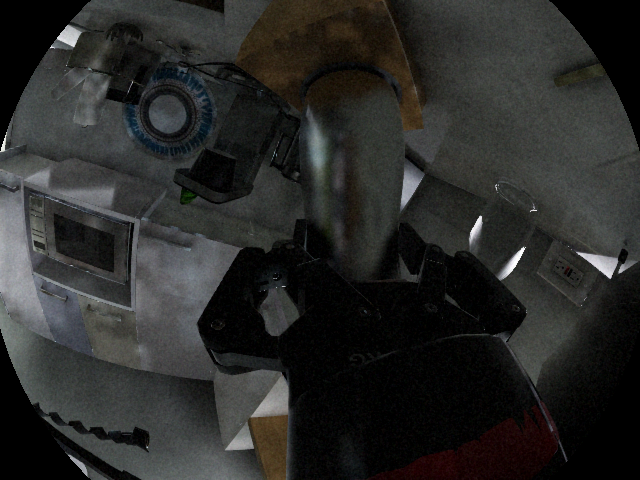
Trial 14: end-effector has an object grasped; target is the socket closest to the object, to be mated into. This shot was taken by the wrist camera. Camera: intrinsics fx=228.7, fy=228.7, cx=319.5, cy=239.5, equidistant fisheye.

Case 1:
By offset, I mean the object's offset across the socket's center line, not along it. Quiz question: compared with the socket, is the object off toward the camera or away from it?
Toward it

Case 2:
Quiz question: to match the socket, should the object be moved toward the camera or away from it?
Away from it
